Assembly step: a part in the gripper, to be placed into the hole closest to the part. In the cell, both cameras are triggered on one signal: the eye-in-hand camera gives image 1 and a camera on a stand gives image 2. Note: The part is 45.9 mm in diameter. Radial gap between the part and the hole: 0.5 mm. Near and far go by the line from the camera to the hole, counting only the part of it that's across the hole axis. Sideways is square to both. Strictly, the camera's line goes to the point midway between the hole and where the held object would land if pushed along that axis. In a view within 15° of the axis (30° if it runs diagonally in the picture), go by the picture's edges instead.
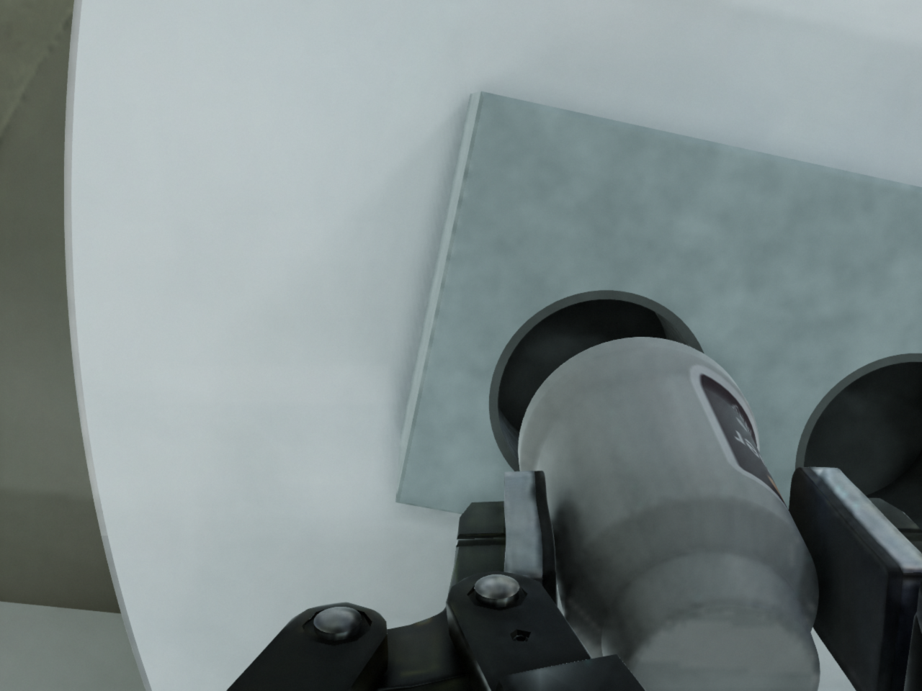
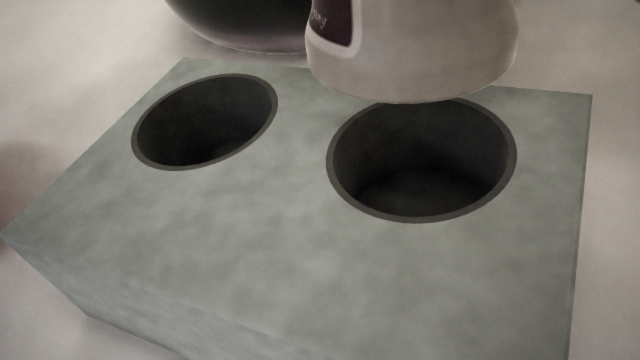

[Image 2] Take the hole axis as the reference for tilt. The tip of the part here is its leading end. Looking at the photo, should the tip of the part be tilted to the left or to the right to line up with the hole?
To the right.
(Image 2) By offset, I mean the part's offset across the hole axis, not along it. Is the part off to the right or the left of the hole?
It's off to the left.
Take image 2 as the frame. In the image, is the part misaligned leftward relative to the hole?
Yes
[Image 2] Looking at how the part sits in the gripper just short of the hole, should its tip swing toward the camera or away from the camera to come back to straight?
Its tip should swing 7° away from the camera.
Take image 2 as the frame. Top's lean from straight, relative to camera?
7° away from the camera.
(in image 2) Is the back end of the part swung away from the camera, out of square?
Yes
